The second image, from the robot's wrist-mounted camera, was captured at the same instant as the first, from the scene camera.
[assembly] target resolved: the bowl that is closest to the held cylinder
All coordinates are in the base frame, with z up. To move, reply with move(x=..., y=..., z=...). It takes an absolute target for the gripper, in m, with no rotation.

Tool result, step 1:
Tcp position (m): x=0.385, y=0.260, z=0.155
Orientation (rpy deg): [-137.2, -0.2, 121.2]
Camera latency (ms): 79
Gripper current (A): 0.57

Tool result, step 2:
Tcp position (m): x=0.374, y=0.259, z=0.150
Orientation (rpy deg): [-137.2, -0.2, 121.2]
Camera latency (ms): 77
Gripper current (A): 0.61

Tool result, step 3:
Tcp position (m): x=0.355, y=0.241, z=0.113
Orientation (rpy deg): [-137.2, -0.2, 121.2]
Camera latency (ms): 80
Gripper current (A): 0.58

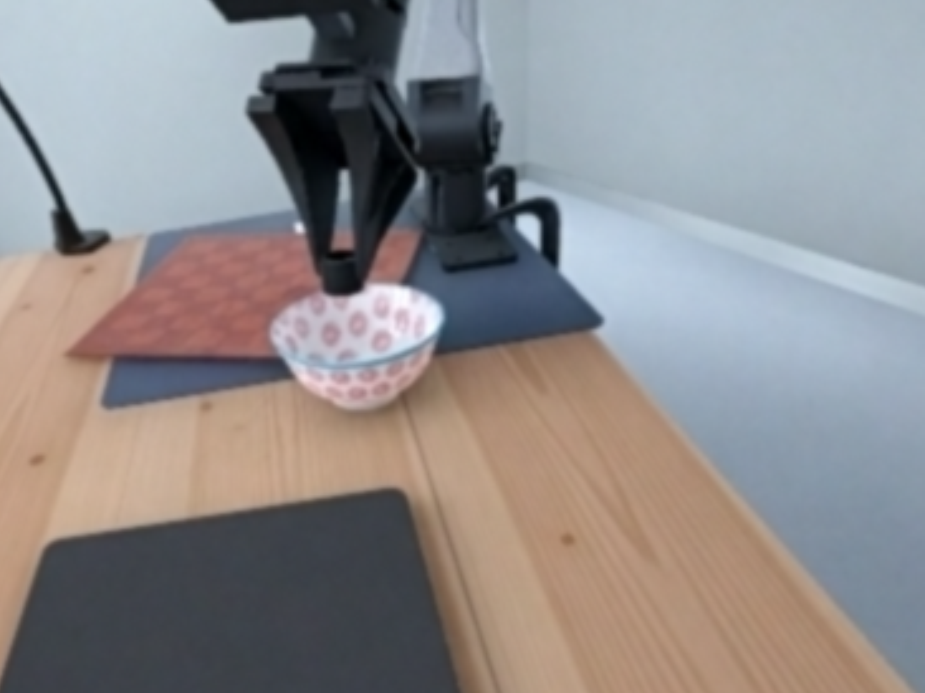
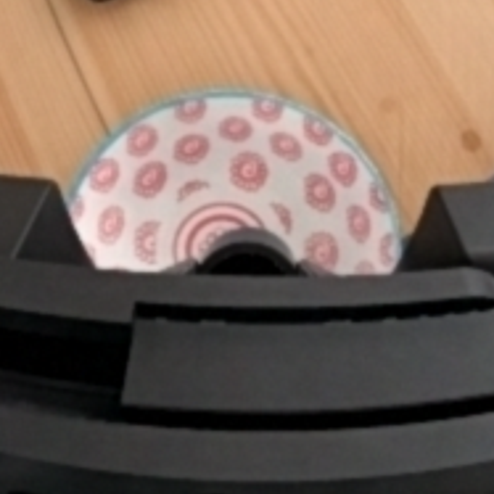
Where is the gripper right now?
x=0.355, y=0.241, z=0.113
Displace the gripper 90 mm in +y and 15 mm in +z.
move(x=0.355, y=0.331, z=0.128)
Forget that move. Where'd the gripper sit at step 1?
x=0.385, y=0.260, z=0.155
